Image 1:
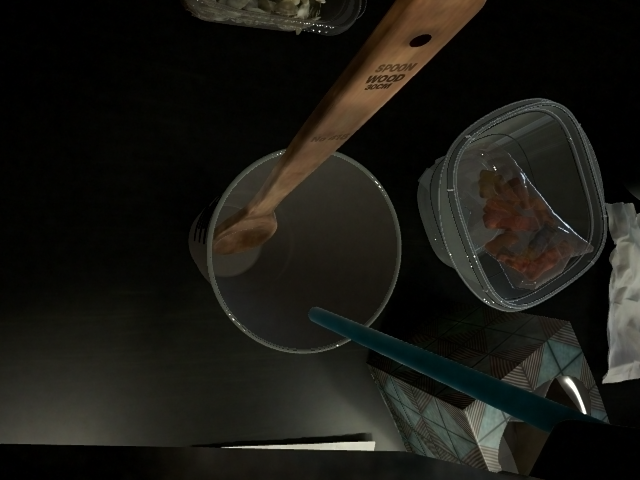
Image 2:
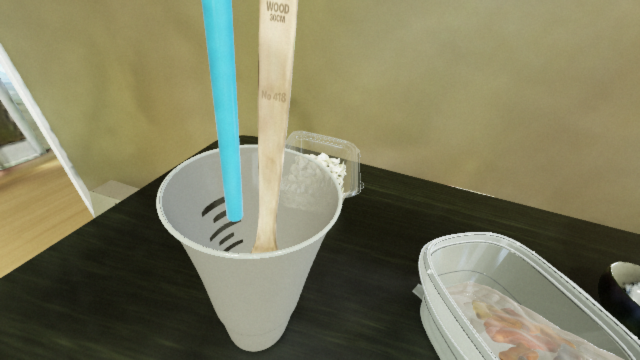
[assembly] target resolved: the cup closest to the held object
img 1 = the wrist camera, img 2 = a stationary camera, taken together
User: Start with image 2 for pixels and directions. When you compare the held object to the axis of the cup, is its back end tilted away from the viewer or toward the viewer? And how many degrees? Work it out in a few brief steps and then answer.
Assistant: Leading end at (235, 216)
50 mm back along its center line: (226, 112)
If it were straight, that would be at (226, 111)
The difference has a component of 1.0 px toward the viewer
At about 1.08 px/mm, that's 1.0 / 1.08 = 0.9 mm
Its back end leans asin(0.9 / 50) = 1° that way, so its leading end points away from the viewer
So: 1° toward

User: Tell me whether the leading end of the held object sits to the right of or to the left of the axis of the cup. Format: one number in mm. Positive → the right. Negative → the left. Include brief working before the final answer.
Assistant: Leading end at (235, 216), cup at (258, 183)
Gap along the axis ≈ 1.8 mm
Pushed straight in, it lands at (235, 219)
Its miss has a component of 24.4 px to the left
Scale that way ≈ 2.01 px/mm
Offset = 24.4 / 2.01 = 12.1 mm
So: -12.1

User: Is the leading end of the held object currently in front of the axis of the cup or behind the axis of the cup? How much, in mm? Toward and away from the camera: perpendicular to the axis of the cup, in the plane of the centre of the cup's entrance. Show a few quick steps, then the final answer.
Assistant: Image 2: leading end at (235, 216), cup at (258, 183)
Image 1: leading end at (314, 313), cup at (312, 250)
Let g be the gap along the axis, d the offset away from image 2's camera, and s the offset to the right in image 2
s ≈ -12.2 mm
In image 2 it looks -15.3 mm out along the axis: 0.79 g + 0.61 d + 0.04 s = -15.3
In image 1 it looks 29.2 mm across the axis (down is positive): -0.84 d - 0.54 s = 29.2
Solving: g = 2.0 mm, d = -26.9 mm
So: 26.9 mm in front
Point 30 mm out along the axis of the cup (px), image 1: (340, 254)
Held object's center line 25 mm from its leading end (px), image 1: (338, 324)
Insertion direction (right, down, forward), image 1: [-0.40, -0.03, 0.91]
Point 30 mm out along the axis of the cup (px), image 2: (258, 136)
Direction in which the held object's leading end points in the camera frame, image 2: [-0.17, 0.79, 0.58]
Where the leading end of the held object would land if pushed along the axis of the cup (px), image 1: (313, 313)

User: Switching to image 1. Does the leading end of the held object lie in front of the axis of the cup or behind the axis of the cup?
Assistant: Behind

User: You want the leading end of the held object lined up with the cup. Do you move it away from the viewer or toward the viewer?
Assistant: Toward
